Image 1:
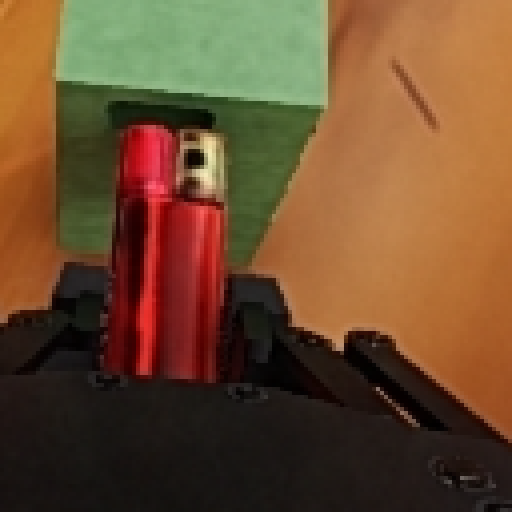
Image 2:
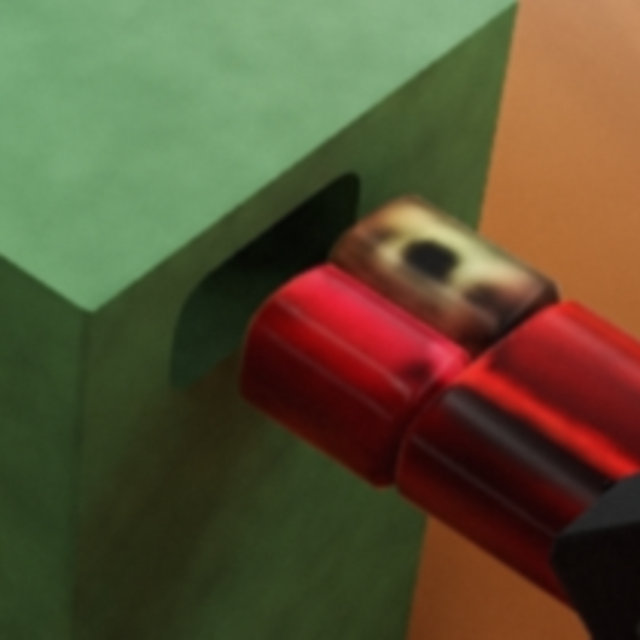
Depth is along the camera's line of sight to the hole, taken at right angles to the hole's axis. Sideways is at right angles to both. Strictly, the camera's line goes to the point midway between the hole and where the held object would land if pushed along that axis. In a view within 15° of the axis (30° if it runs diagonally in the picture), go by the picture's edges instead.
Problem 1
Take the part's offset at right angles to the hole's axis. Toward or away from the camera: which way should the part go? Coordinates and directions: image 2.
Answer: Toward the camera
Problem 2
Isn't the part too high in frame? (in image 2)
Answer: Yes
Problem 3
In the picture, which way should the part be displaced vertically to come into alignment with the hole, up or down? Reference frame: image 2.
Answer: Down
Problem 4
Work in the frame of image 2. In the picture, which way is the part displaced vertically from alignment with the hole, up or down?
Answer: Up
